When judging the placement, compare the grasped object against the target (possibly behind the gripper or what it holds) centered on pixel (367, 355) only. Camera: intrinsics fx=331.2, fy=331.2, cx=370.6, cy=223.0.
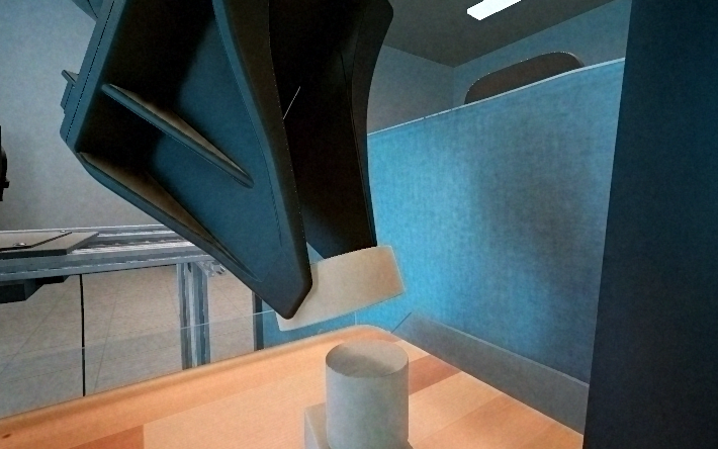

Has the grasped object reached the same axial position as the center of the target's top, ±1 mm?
No
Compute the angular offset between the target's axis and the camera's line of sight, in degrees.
64
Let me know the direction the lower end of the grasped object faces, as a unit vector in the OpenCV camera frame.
[0.29, 0.94, -0.17]
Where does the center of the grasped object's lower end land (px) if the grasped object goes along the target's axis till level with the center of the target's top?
(345, 369)
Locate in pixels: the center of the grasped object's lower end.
(344, 310)
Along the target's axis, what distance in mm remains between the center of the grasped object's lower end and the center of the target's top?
19 mm
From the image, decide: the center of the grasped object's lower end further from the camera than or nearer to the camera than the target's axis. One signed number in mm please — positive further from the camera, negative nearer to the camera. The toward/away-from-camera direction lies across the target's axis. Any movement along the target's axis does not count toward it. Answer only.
-9
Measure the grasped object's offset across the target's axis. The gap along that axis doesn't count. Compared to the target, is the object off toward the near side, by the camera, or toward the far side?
Toward the near side, 9 mm.
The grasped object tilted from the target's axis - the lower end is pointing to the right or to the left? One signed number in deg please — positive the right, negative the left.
16
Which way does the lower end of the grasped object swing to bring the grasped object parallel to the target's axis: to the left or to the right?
Left
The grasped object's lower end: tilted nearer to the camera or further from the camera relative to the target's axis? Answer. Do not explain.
Nearer
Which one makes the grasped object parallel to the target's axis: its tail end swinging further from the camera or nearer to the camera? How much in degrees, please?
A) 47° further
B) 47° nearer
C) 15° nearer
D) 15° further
C
